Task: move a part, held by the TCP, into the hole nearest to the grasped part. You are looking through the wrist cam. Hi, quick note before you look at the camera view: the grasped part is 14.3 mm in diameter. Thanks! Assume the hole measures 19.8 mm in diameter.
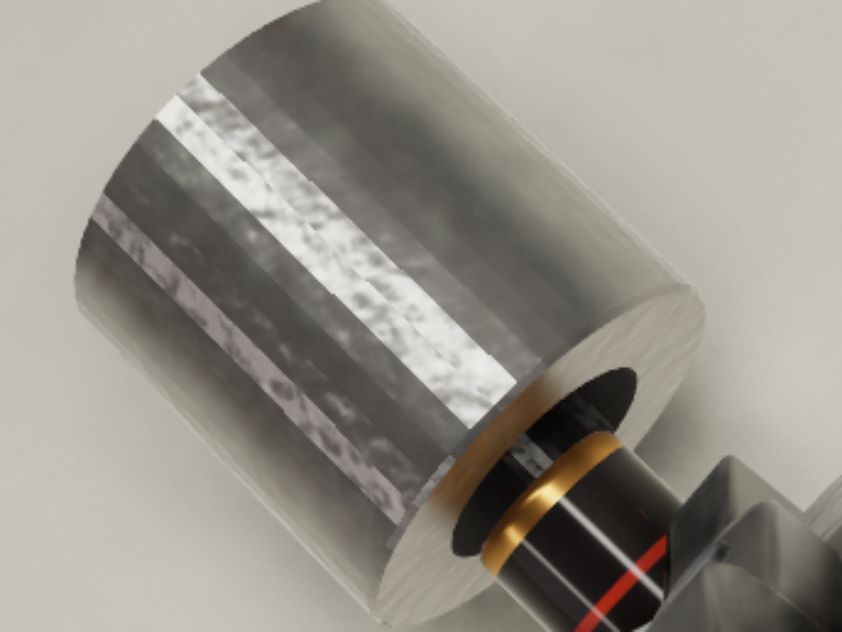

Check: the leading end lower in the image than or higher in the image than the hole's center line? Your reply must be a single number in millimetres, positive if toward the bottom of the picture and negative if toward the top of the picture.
1.8

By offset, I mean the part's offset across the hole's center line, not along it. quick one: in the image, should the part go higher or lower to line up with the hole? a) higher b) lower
a

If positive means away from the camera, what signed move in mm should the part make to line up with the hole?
+2.0 mm

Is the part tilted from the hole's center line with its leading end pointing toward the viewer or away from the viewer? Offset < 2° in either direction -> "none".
toward

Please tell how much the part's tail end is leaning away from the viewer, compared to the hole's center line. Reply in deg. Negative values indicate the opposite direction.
7.5
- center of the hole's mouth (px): (545, 464)
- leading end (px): (539, 491)
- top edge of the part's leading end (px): (605, 423)
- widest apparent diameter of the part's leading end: 186 px
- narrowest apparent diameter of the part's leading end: 26 px
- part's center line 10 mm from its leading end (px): (635, 584)
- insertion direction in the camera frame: [-0.69, -0.68, 0.22]
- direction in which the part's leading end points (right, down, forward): [-0.71, -0.69, 0.10]
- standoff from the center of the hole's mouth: 1.7 mm
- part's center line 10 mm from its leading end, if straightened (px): (632, 583)
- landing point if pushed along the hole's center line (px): (523, 476)
